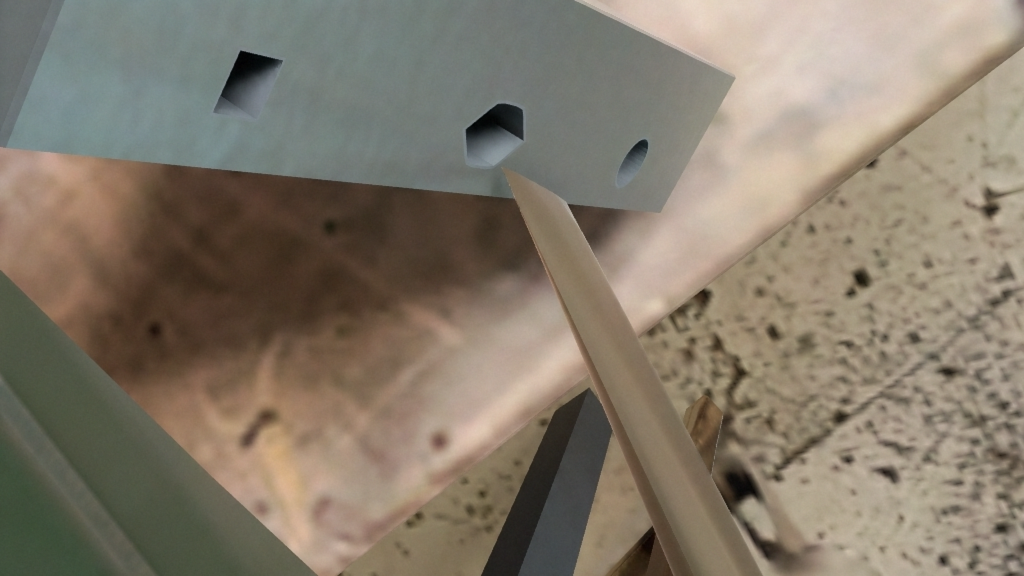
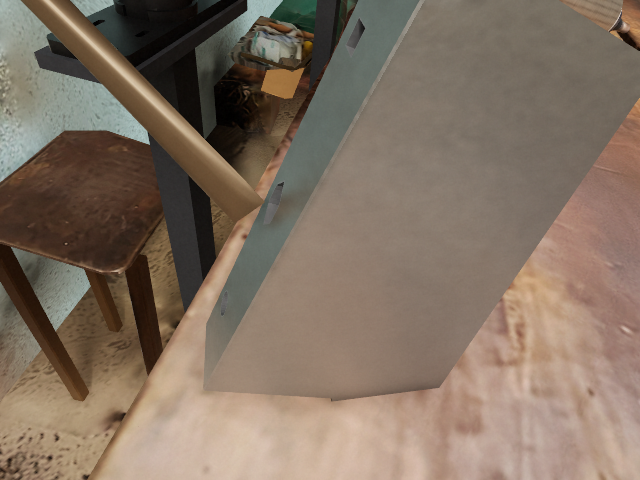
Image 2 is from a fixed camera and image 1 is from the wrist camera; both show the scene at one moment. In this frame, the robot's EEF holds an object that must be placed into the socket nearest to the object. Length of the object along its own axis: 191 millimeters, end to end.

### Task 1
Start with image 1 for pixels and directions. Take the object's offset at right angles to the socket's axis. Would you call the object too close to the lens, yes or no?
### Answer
No

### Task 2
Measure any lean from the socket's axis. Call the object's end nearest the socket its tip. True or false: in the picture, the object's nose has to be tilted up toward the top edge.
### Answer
False

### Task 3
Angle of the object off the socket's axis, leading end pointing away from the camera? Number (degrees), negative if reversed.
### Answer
23

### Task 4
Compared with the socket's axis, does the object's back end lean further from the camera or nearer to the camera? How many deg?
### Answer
23 degrees nearer
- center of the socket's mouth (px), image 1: (495, 135)
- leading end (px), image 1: (534, 184)
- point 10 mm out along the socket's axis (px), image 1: (559, 174)
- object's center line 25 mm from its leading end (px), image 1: (602, 330)
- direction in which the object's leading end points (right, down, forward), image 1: [-0.31, -0.74, 0.60]
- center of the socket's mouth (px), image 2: (273, 203)
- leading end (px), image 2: (249, 212)
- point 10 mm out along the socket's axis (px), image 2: (238, 194)
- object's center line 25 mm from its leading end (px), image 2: (186, 147)
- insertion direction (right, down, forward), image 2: [0.89, 0.20, 0.40]
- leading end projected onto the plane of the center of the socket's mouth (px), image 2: (261, 215)
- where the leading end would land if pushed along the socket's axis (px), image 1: (512, 170)

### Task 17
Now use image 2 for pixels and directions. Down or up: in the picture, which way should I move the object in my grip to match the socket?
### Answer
up

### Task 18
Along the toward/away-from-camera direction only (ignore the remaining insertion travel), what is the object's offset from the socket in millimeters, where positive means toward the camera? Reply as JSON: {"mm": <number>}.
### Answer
{"mm": -9.0}
